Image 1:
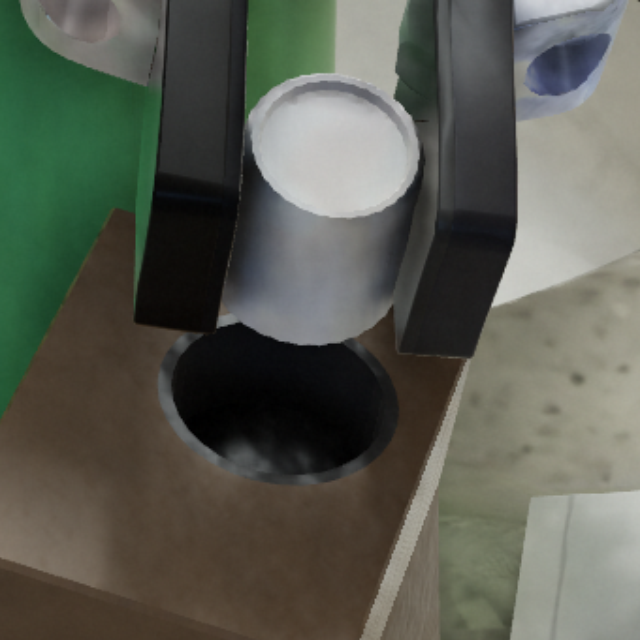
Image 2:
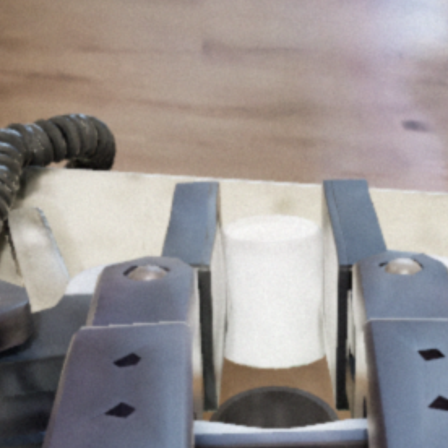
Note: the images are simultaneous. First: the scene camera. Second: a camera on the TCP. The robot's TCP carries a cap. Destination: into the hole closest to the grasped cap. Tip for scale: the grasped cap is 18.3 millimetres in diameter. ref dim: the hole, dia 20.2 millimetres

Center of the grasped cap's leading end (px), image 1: [302, 259]
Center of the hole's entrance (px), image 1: [279, 395]
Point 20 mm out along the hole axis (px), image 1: [308, 243]
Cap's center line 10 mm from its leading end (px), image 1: [318, 202]
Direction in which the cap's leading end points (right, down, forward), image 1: [-0.22, 0.41, 0.88]
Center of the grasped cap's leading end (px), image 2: [274, 346]
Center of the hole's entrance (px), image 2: [274, 430]
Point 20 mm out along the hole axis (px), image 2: [272, 338]
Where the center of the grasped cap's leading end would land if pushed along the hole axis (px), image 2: [276, 429]
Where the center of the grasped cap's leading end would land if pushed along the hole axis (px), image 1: [275, 396]
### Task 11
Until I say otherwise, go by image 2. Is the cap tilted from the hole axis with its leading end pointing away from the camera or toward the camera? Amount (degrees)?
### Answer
16° toward
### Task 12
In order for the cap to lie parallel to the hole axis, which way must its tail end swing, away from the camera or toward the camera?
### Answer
Toward
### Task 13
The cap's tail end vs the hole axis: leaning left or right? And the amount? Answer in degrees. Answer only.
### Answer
0°
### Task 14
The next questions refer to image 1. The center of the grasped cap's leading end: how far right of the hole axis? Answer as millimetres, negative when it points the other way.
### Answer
-0.3
